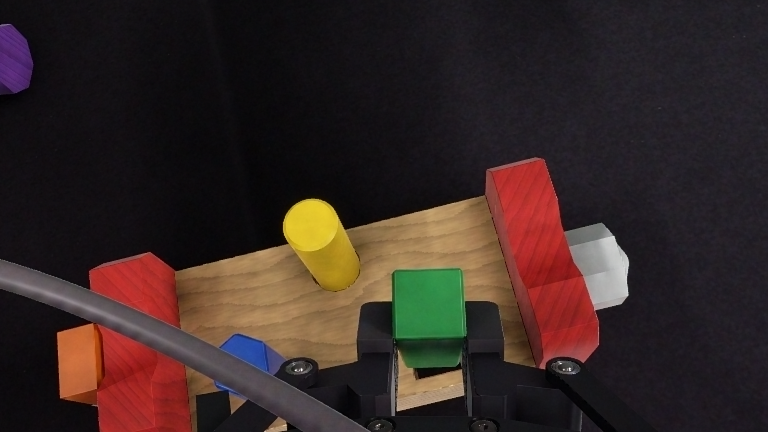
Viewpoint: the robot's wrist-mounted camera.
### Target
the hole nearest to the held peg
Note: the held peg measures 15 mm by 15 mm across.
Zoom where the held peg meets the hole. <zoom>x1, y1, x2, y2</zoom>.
<zoom>370, 272, 530, 432</zoom>
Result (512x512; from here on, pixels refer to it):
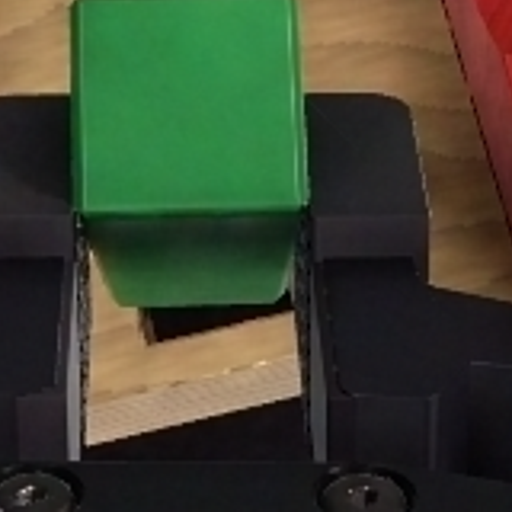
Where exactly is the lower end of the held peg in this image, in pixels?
[194, 218]
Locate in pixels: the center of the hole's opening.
[204, 248]
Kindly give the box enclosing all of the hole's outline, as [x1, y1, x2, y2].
[109, 152, 303, 345]
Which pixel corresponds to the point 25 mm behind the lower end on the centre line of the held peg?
[191, 171]
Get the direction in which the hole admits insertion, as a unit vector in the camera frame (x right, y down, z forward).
[0.11, 0.35, 0.93]
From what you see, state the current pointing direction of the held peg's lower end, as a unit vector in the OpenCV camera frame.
[0.07, 0.31, 0.95]
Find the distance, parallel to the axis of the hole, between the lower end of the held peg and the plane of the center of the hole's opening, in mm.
Can't tell exactly when looking along the axis: roughly 17 to 40 mm. A side view would settle it.
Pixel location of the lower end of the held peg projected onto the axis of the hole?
[190, 194]
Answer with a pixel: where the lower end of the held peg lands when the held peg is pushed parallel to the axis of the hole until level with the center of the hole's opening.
[208, 269]
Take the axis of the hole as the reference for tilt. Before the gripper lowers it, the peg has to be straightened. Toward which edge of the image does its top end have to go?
Left
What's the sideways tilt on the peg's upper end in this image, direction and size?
Right, 2.5°
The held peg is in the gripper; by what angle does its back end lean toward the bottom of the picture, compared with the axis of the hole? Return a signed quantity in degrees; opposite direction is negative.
3.0
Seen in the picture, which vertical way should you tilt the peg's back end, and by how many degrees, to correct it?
Up, 3.0°
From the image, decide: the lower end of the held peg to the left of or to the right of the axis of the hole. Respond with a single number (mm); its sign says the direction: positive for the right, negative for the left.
0.3
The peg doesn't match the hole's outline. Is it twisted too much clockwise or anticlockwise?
clockwise
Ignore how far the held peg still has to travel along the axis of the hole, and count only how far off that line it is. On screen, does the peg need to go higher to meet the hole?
Yes
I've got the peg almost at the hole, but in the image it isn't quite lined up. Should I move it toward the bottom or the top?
top
